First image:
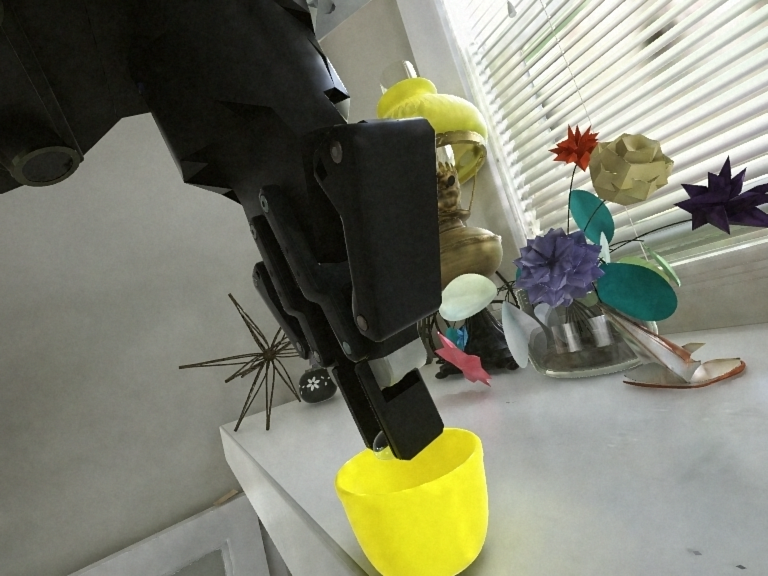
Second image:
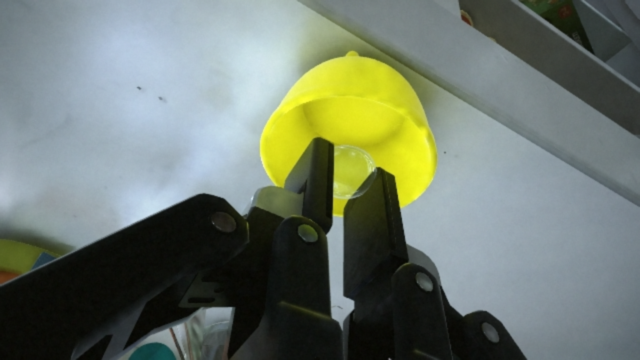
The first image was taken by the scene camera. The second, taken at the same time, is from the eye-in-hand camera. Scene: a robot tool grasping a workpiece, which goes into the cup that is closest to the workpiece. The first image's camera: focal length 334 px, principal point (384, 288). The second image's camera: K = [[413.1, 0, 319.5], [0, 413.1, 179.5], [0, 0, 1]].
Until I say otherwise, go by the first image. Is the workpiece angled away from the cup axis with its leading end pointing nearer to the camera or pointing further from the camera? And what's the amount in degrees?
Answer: Further, 5°
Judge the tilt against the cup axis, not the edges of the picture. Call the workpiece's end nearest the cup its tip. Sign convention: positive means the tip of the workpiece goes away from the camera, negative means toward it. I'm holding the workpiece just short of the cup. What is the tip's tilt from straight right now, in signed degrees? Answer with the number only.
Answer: 5
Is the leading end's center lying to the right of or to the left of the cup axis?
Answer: Left
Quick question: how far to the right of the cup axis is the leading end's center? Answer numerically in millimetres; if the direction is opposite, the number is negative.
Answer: -2.0
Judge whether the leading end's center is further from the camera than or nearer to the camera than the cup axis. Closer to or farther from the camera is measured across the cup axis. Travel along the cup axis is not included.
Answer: Nearer
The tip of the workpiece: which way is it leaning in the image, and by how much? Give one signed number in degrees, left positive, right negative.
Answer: -10°
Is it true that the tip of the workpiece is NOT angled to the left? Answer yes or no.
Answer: yes
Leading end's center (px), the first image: (399, 447)
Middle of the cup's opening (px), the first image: (406, 456)
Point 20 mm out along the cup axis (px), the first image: (393, 405)
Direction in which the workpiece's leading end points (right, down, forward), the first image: [0.42, 0.91, -0.04]
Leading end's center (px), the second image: (345, 167)
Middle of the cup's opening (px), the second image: (345, 164)
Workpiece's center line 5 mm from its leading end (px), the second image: (345, 177)
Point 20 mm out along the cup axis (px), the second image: (339, 211)
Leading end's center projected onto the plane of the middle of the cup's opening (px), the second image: (346, 156)
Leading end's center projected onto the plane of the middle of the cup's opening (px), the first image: (402, 460)
